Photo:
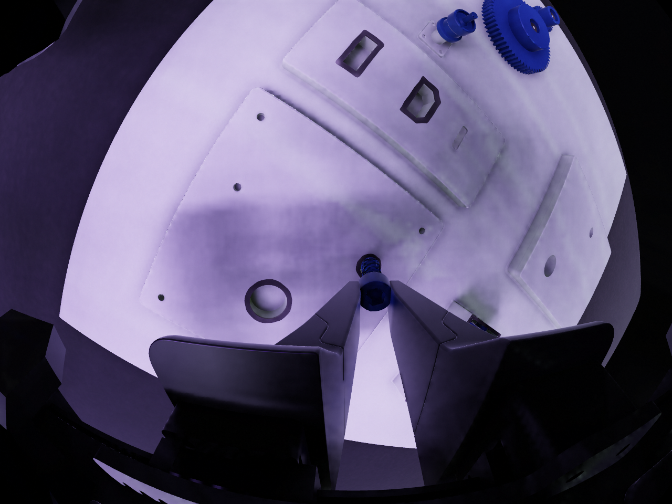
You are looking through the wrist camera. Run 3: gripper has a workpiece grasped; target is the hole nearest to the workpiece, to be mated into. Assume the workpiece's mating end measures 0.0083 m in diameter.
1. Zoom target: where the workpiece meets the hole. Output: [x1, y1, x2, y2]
[320, 240, 420, 340]
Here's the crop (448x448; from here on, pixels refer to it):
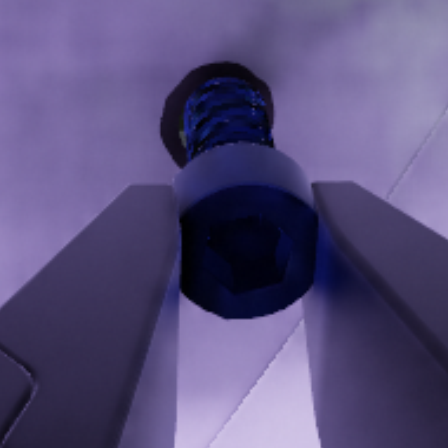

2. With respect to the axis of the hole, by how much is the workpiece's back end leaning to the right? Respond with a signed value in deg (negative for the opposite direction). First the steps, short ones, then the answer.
Leading end at (224, 112)
20 mm back along its center line: (239, 206)
If it were straight, that would be at (306, 184)
The difference has a component of 61.8 px to the left
At about 10.71 px/mm, that's 61.8 / 10.71 = 5.8 mm
Its back end leans asin(5.8 / 20) = 17° that way, so its leading end points to the right
Answer: -17

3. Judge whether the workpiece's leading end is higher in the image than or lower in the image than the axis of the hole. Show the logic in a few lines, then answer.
Leading end at (224, 112), hole at (218, 121)
Gap along the axis ≈ 4.3 mm
Pushed straight in, it lands at (209, 99)
Its miss has a component of 22.6 px toward the top of the picture
Scale that way ≈ 9.09 px/mm
Offset = 22.6 / 9.09 = 2.5 mm
Answer: higher

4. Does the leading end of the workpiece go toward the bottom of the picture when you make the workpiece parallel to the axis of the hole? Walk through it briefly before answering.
Leading end at (224, 112)
20 mm back along its center line: (239, 206)
If it were straight, that would be at (306, 184)
The difference has a component of 19.7 px toward the bottom of the picture
At about 10.68 px/mm, that's 19.7 / 10.68 = 1.8 mm
Its back end leans asin(1.8 / 20) = 5° that way, so its leading end points toward the top of the picture
Answer: yes

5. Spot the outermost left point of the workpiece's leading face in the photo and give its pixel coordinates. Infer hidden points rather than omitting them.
(182, 111)

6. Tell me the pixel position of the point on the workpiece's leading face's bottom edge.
(222, 150)

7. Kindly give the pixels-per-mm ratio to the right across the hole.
9.0

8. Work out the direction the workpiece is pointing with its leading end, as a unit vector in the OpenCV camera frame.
[0.04, -0.36, 0.93]
